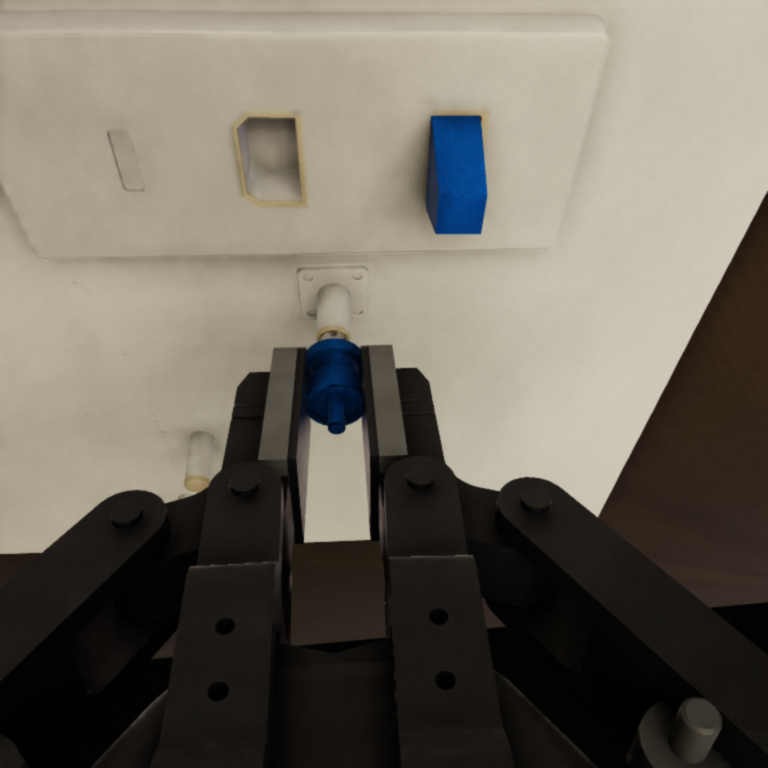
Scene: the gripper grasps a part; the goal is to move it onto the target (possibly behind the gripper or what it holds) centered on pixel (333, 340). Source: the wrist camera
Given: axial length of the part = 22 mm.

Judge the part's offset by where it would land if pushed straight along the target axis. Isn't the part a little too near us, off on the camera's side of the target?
Yes
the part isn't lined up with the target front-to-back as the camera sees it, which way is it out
forward, toward the camera
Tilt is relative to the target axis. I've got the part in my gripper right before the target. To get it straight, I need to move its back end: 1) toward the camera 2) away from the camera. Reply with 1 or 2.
2
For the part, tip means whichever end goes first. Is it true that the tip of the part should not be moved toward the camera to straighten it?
No
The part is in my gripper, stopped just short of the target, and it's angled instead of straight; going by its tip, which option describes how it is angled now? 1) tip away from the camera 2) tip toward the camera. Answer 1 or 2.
1
